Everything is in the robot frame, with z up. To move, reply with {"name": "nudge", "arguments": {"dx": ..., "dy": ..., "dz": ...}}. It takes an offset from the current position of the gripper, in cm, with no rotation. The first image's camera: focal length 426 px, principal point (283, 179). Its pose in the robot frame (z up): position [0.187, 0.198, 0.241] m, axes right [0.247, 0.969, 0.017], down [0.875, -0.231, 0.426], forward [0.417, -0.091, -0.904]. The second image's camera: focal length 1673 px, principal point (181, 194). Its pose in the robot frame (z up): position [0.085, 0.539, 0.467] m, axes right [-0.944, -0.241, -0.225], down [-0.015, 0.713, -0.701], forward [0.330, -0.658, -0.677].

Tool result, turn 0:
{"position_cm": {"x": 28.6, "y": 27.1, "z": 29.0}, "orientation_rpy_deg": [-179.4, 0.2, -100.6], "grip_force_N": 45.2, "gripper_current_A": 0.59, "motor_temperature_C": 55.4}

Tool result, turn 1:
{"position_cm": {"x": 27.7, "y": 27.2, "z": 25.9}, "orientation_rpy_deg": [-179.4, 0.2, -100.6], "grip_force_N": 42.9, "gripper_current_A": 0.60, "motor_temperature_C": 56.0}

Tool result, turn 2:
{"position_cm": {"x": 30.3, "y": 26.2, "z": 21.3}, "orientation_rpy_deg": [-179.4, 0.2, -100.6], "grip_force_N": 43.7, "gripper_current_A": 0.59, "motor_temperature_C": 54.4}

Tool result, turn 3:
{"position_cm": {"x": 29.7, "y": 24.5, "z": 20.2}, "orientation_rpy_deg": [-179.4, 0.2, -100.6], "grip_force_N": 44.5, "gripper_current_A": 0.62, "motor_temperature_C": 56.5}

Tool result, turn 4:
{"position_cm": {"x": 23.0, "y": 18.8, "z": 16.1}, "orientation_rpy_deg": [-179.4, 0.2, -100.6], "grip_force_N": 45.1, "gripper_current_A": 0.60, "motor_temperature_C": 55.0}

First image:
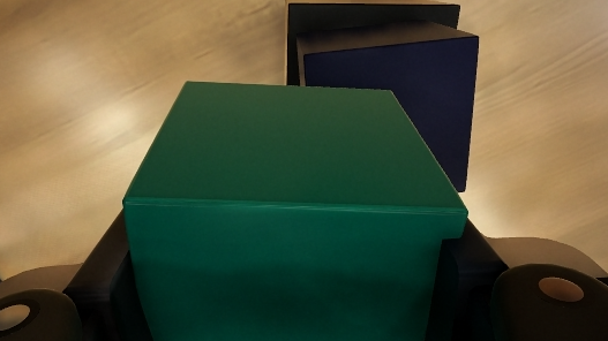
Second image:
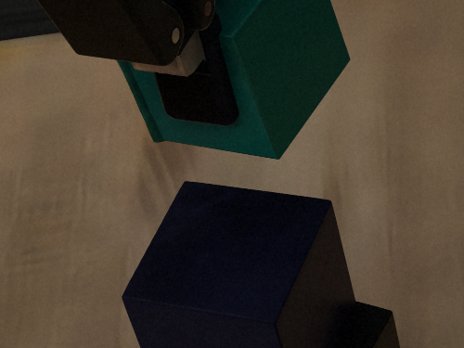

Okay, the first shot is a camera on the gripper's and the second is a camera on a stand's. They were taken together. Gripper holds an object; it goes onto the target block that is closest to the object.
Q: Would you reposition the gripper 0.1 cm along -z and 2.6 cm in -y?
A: {"name": "nudge", "arguments": {"dx": 0.0, "dy": -2.6, "dz": -0.1}}
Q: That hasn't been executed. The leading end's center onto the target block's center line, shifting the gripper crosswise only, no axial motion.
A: {"name": "nudge", "arguments": {"dx": 0.6, "dy": 3.2, "dz": 0.0}}
